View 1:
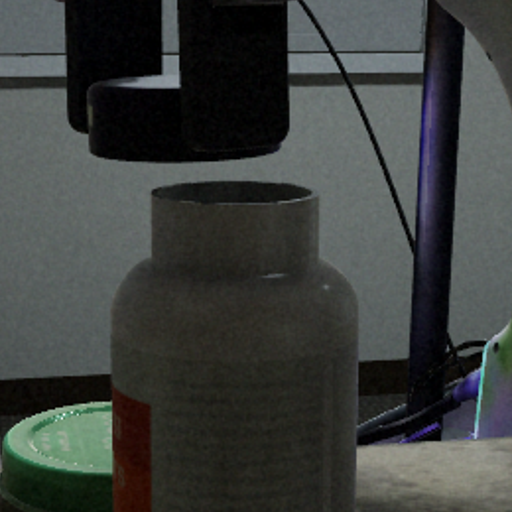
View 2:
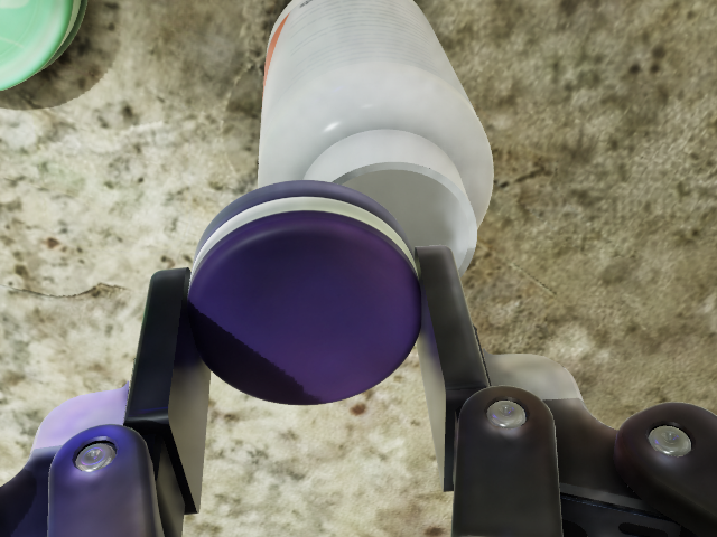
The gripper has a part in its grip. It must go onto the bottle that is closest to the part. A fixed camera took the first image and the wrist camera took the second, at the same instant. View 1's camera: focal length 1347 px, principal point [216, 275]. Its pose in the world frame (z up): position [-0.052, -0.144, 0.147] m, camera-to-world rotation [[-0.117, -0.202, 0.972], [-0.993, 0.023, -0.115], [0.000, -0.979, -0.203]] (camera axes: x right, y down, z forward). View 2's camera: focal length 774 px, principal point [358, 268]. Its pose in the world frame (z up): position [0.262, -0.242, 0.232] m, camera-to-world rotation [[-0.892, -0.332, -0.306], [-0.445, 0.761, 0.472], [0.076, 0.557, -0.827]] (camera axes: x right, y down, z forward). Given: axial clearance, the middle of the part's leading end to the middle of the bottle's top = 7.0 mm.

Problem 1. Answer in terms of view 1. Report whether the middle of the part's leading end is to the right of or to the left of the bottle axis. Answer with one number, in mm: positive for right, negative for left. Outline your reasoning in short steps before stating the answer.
Leading end at [185, 150], bottle at [235, 192]
Gap along the axis ≈ 7.0 mm
Pushed straight on, it lands at [185, 183]
Its miss has a component of 49.7 px left
Scale that way ≈ 4.87 px/mm
Offset = 49.7 / 4.87 = 10.2 mm
Answer: -10.2
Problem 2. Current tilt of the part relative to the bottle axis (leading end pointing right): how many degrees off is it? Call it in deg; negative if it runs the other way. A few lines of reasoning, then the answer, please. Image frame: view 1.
Leading end at [185, 150]
10 mm back along its center line: [184, 102]
If it were straight, that would be at [185, 102]
The difference has a component of 0.9 px left
At about 4.82 px/mm, that's 0.9 / 4.82 = 0.2 mm
Its tail end leans asin(0.2 / 10) = 1° that way, so its leading end points right
Answer: 1
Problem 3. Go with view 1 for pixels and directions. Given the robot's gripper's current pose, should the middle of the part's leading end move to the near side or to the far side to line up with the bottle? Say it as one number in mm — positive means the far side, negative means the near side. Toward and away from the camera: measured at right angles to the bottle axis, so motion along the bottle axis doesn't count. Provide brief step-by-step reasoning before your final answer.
View 1: leading end at [185, 150], bottle at [235, 192]
View 2: leading end at [304, 275], bottle at [388, 243]
Let g be the gap along the axis, d the offset away from view 1's camera, and s the offset to the right in view 1
s ≈ -10.2 mm
In view 1 it looks 8.6 mm out along the axis: 0.99 g + 0.14 d = 8.6
In view 2 it looks -16.0 mm across the axis (right is positive): -0.72 d + 0.69 s = -16.0
Solving: g = 6.9 mm, d = 12.4 mm
Answer: -12.4
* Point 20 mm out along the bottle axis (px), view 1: [235, 91]
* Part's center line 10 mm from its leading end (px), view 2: [305, 309]
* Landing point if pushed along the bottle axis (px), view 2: [304, 254]
